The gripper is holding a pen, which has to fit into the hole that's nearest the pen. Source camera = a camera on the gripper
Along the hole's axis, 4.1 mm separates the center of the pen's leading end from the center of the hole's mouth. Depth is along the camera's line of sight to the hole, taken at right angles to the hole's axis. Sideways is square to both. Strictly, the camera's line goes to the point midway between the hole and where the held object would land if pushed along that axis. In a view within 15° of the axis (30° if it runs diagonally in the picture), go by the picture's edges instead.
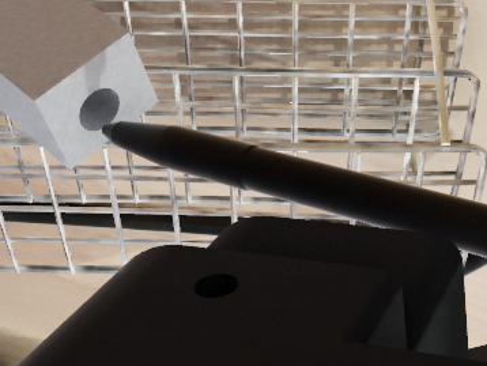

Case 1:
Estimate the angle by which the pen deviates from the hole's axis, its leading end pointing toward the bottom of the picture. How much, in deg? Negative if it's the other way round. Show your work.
Leading end at [104, 129]
50 mm back along its center line: [290, 180]
If it were straight, that would be at [261, 253]
The difference has a component of 75.5 px toward the top of the picture
At about 5.87 px/mm, that's 75.5 / 5.87 = 12.9 mm
Its rear end leans asin(12.9 / 50) = 15° that way, so its leading end points toward the bottom of the picture
So: 15

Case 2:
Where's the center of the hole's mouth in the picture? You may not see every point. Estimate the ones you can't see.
[99, 109]

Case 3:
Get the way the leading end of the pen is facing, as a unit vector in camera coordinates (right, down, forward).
[-0.76, -0.09, 0.64]

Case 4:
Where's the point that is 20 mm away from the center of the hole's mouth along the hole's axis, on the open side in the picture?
[155, 152]

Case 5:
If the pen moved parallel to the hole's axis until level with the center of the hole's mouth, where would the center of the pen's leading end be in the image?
[93, 120]

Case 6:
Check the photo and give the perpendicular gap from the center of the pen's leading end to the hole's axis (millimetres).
2.5

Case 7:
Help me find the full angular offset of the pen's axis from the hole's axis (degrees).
15
